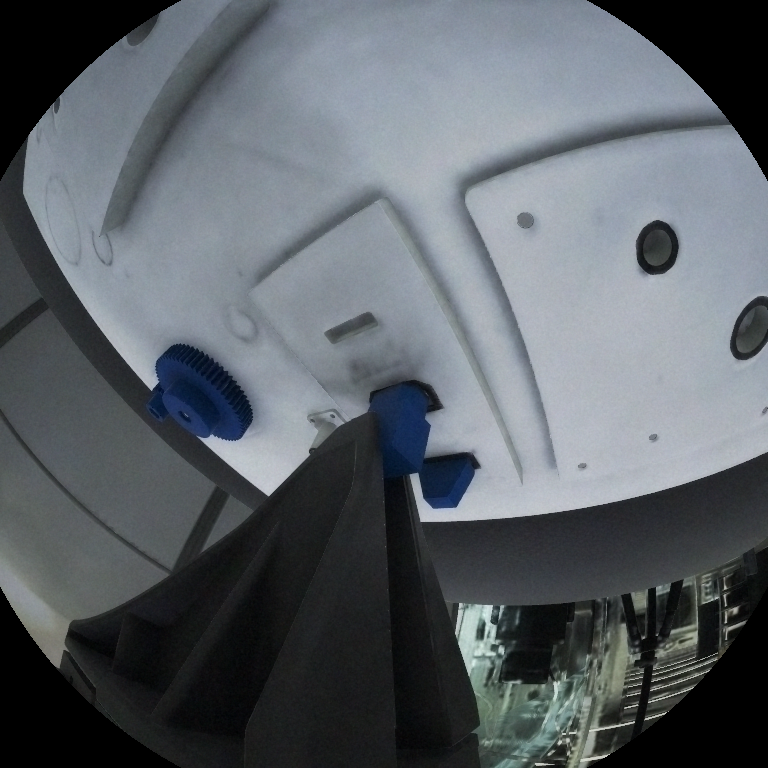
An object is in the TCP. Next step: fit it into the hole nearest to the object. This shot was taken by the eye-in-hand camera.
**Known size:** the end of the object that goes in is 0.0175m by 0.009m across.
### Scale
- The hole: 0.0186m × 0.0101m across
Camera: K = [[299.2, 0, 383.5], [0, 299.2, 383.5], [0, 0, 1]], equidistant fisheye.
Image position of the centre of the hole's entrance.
[402, 400]
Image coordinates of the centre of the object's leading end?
[397, 397]
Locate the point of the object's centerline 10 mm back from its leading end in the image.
[389, 422]
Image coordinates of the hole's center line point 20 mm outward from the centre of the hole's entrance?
[385, 452]
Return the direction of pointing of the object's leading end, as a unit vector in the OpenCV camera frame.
[0.26, -0.67, 0.70]
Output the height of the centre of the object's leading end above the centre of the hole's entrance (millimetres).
2.4 mm
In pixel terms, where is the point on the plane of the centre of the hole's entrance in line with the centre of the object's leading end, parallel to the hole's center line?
[399, 391]
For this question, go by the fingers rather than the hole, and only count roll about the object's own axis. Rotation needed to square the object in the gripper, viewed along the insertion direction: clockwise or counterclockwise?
Clockwise
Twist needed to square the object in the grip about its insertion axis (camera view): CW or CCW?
CW
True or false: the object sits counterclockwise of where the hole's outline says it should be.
True.
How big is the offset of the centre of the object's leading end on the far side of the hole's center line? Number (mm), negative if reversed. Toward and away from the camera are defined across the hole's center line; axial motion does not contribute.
-3.6
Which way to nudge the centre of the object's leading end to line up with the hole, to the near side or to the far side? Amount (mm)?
Far side, 3.6 mm
